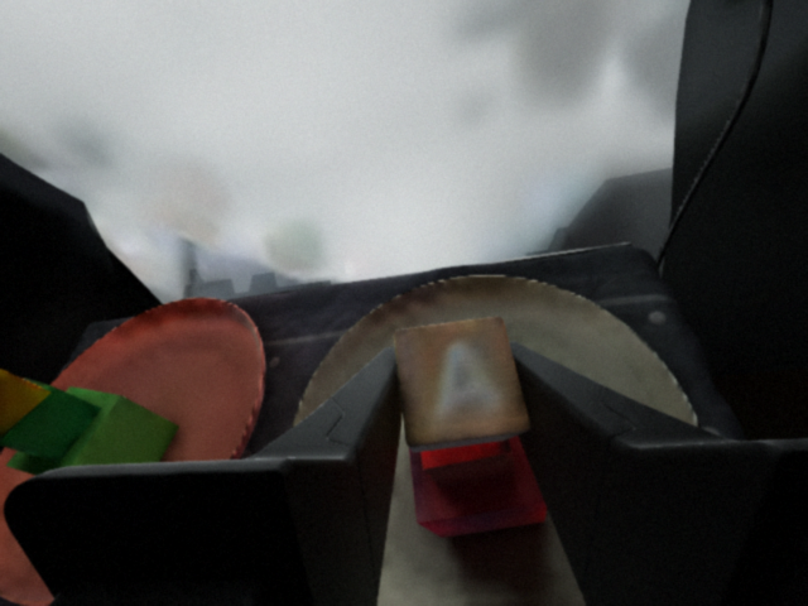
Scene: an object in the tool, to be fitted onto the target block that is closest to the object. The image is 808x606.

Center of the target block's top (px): (457, 417)
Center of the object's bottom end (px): (450, 397)
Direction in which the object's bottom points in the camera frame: [0.06, 0.42, 0.91]
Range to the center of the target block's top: 13.5 cm
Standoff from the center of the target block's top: 17 mm
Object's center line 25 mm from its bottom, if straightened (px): (436, 359)

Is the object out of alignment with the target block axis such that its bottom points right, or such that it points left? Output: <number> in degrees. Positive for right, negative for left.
-7

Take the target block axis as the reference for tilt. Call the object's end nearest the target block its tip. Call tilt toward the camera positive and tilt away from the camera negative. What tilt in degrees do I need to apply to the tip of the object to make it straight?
+16°

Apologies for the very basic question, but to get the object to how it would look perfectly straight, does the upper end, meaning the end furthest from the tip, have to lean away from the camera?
Yes

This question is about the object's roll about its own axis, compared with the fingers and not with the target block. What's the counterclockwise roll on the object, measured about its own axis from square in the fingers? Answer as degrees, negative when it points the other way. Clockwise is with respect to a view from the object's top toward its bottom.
5
